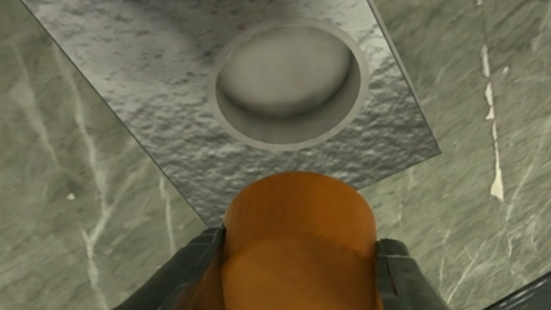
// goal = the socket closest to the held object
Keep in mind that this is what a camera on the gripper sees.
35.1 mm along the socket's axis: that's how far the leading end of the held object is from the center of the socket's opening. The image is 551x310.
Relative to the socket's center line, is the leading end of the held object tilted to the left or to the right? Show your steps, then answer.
Leading end at (299, 232)
10 mm back along its center line: (298, 271)
If it were straight, that would be at (307, 274)
The difference has a component of 8.3 px to the left
At about 5.79 px/mm, that's 8.3 / 5.79 = 1.4 mm
Its tail end leans asin(1.4 / 10) = 8° that way, so its leading end points to the right
=> right
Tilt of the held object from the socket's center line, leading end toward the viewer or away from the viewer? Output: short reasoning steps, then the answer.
Leading end at (299, 232)
10 mm back along its center line: (298, 271)
If it were straight, that would be at (307, 274)
The difference has a component of 3.5 px toward the viewer
At about 3.83 px/mm, that's 3.5 / 3.83 = 0.9 mm
Its tail end leans asin(0.9 / 10) = 5° that way, so its leading end points away from the viewer
=> away
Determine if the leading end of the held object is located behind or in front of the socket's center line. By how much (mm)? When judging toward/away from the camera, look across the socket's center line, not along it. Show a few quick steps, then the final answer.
Leading end at (299, 232), socket at (289, 87)
Gap along the axis ≈ 35.1 mm
Pushed straight in, it lands at (277, 116)
Its miss has a component of 26.1 px away from the viewer
Scale that way ≈ 3.72 px/mm
Offset = 26.1 / 3.72 = 7.0 mm
=> behind, 7.0 mm
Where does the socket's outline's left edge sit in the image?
(216, 102)
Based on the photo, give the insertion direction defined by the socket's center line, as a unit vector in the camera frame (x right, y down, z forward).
[-0.16, -0.61, 0.78]
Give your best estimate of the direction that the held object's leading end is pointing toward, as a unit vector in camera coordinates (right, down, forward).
[-0.01, -0.56, 0.83]
